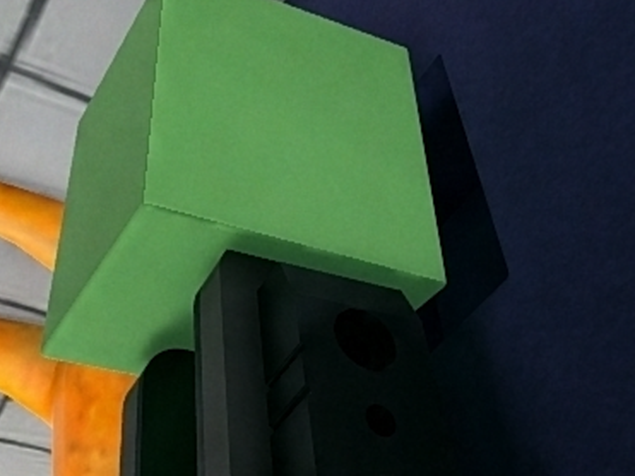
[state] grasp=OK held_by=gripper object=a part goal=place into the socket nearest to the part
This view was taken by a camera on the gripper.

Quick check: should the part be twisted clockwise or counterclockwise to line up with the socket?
counterclockwise
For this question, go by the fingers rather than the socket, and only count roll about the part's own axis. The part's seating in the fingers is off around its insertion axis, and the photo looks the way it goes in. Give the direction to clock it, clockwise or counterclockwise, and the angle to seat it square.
counterclockwise, 6°
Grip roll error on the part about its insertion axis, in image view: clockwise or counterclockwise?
clockwise
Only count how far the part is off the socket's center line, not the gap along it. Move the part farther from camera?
No
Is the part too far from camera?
Yes
